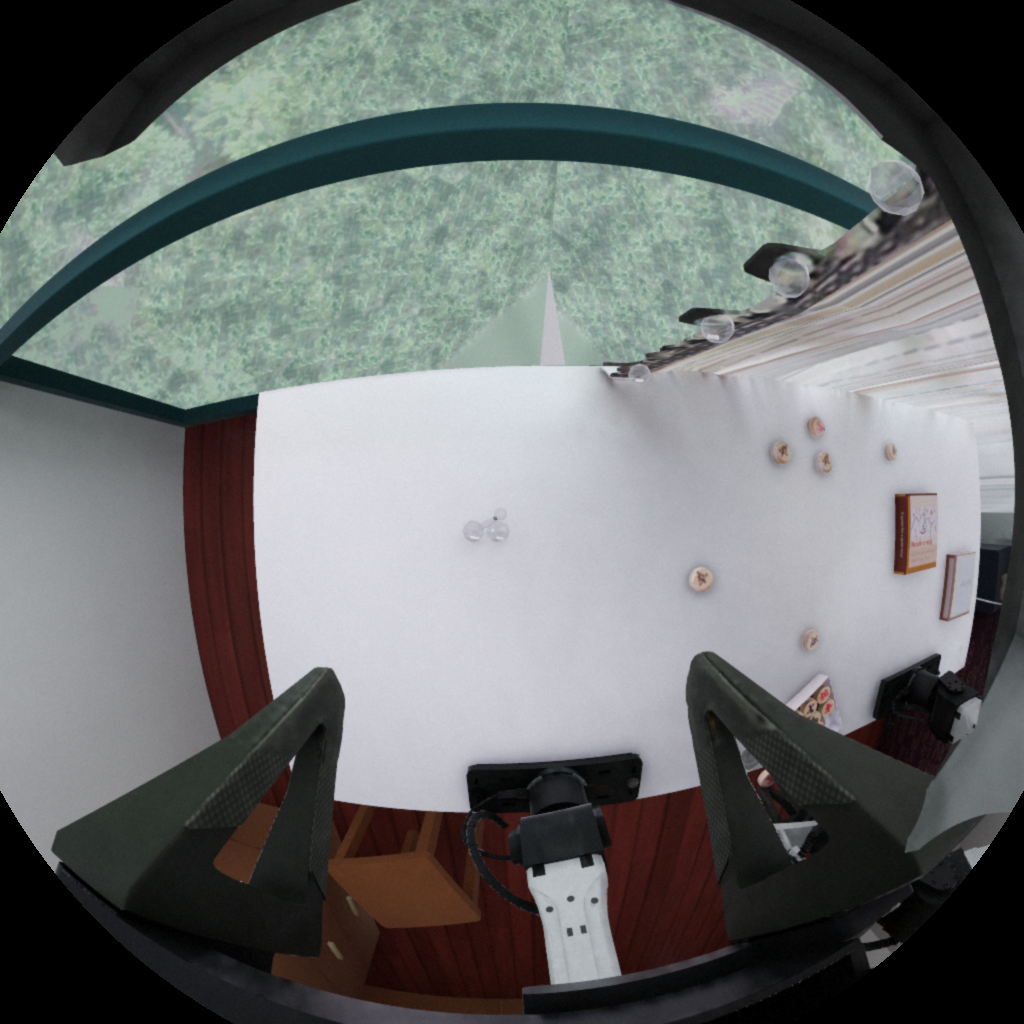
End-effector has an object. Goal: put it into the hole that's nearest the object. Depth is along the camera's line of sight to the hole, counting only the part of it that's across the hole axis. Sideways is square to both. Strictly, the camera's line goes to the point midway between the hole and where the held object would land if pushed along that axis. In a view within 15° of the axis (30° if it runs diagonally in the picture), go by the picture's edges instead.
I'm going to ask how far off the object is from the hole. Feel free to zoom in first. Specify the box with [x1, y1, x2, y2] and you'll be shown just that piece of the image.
[720, 730, 820, 830]
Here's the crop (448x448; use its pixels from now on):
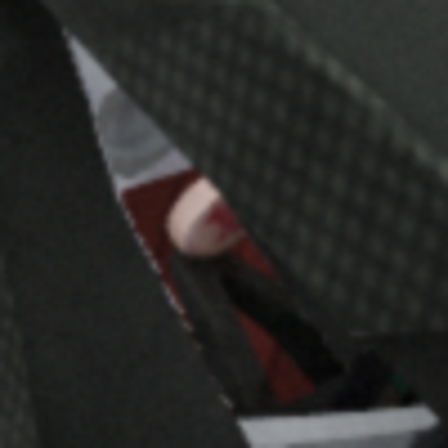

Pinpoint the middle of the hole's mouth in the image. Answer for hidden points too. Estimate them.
[150, 116]

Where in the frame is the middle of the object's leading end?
[209, 200]

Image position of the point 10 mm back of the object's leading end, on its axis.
[226, 223]

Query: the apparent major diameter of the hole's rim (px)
107

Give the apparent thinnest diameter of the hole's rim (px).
61

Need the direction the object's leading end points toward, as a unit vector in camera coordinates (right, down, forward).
[0.02, -0.11, 0.99]

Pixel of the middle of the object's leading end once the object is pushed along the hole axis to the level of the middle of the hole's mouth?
[131, 121]

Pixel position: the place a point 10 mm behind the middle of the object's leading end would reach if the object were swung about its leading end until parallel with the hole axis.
[228, 220]
